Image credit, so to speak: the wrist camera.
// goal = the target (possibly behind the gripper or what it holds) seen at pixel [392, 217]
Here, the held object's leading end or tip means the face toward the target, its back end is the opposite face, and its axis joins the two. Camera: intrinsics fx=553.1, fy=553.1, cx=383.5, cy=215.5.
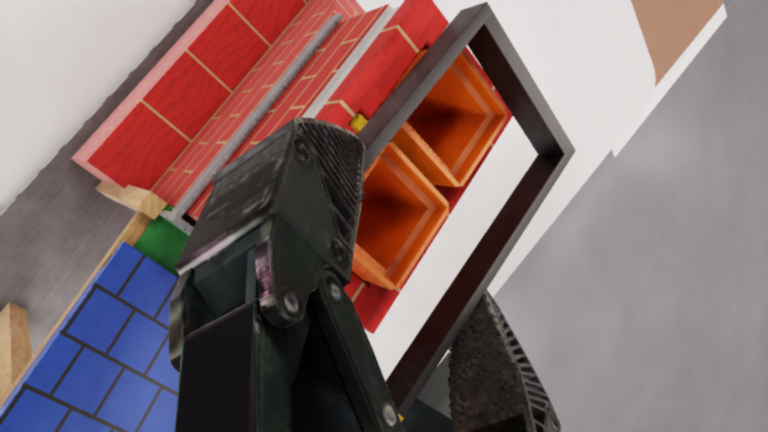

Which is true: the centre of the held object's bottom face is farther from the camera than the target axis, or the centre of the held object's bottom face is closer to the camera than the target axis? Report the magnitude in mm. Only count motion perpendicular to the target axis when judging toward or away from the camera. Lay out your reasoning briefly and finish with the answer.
Leading end at x=403, y=228, target at x=392, y=217
Gap along the axis ≈ 2.3 mm
Pushed straight on, it lands at x=400, y=227
Its miss has a component of 9.9 px farther from the camera
Scale that way ≈ 2.18 px/mm
Offset = 9.9 / 2.18 = 4.5 mm
=> 4.5 mm farther
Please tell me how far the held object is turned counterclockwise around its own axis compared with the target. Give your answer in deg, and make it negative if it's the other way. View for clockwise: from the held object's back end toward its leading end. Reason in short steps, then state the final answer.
Across its leading end, its midline runs from x=269, y=410 to x=508, y=86
Matched to the target, that would run from x=281, y=418 to x=502, y=76
So it's rolled about 4° clockwise
=> -4
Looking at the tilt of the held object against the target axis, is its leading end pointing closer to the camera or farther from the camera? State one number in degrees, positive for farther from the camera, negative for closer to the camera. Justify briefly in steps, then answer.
If it were straight, the held object would be seen about 37° from end-on
It's seen about 37° from end-on
Its back end leans 37 - 37 = 0°
=> 0
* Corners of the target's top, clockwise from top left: x=387, y=134, x=454, y=206, x=396, y=296, x=319, y=229
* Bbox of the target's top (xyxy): [319, 134, 454, 296]
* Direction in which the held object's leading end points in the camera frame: [-0.57, -0.08, 0.82]
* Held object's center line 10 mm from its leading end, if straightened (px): x=420, y=231
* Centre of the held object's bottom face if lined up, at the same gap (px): x=395, y=217
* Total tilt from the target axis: 1°
